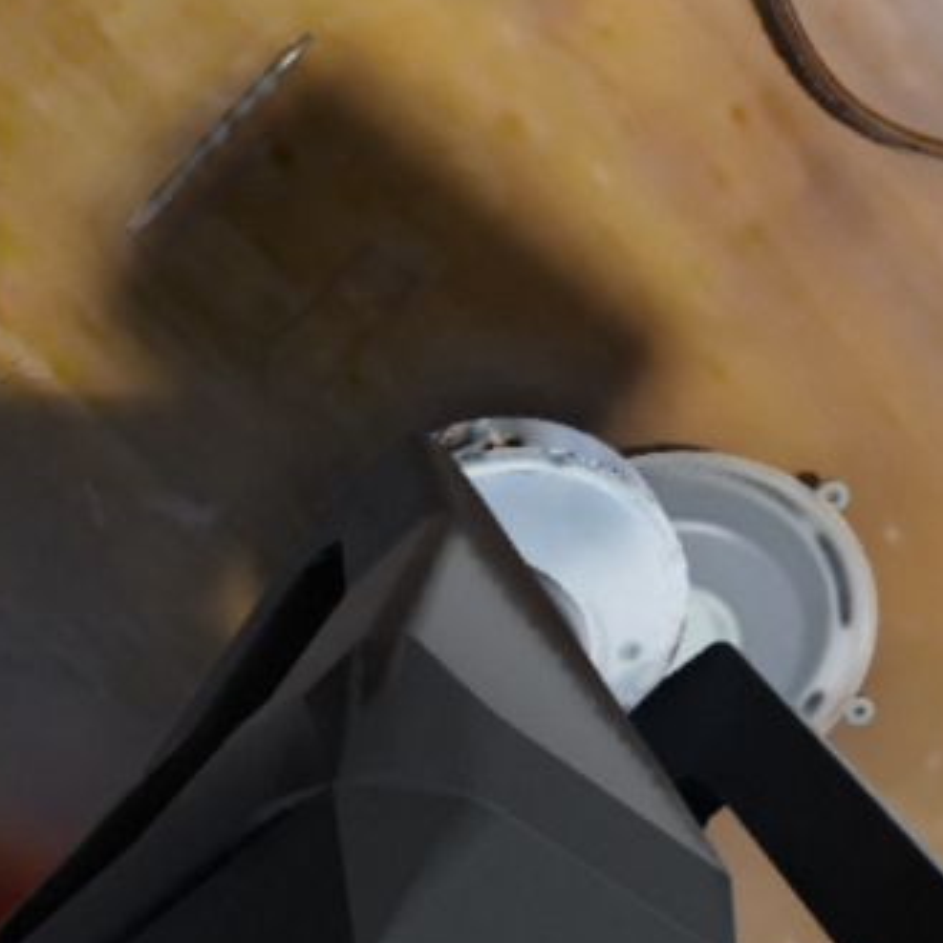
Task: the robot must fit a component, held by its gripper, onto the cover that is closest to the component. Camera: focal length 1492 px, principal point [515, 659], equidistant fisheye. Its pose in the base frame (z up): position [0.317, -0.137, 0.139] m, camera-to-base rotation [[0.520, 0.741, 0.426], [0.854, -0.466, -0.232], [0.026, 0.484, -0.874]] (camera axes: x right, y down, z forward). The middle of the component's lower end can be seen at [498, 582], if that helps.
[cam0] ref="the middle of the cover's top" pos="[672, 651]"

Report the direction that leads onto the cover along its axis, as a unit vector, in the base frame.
[0.00, 0.00, -1.00]
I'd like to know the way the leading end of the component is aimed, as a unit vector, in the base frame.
[-0.10, -0.09, -0.99]
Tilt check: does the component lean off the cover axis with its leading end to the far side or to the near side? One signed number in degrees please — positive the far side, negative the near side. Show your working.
Leading end at [498, 582]
10 mm back along its center line: [514, 633]
If it were straight, that would be at [500, 630]
The difference has a component of 5.7 px to the far side
At about 9.56 px/mm, that's 5.7 / 9.56 = 0.6 mm
Its tail end leans asin(0.6 / 10) = 3° that way, so its leading end points to the near side
=> -3
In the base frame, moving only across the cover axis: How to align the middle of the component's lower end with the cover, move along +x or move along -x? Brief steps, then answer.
Move right ≈ 16.4 mm, along [0.38, 0.92, 0.00]
Move to the far side ≈ 12.8 mm, along [0.92, -0.38, 0.00]
x: 16.4 × 0.38 + 12.8 × 0.92 = 18.0 mm
=> +x
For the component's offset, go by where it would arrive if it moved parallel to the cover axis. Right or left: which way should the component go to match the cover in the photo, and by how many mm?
Right, 16.4 mm
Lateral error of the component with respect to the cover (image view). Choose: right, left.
Left
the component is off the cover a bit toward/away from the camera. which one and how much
toward, 12.8 mm
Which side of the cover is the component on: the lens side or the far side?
the lens side
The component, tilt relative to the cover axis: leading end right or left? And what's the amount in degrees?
7 deg left
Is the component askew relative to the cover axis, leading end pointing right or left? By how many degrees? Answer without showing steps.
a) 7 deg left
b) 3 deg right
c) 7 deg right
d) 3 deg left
a
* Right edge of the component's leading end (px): [670, 546]
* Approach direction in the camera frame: [-0.03, -0.48, 0.87]
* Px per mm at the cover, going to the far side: 8.3
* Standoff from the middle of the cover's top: 3.9 mm
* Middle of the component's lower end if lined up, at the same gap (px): [676, 670]
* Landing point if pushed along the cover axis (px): [498, 565]
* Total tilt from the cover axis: 8 deg
